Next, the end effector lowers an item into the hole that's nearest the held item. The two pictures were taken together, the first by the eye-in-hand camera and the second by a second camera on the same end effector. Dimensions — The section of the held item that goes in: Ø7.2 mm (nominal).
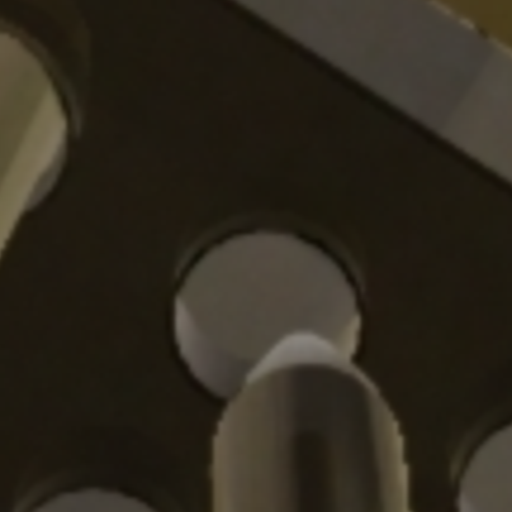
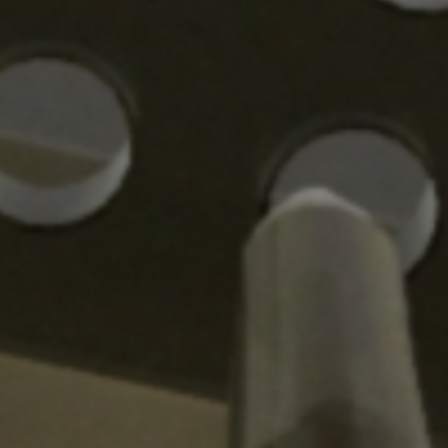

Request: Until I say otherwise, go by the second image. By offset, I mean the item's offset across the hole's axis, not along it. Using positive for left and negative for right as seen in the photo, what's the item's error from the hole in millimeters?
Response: +2.4 mm
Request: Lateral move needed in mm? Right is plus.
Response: 2.4 mm
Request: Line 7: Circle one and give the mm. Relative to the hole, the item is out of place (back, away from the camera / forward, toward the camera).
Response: Forward, toward the camera, 1.2 mm
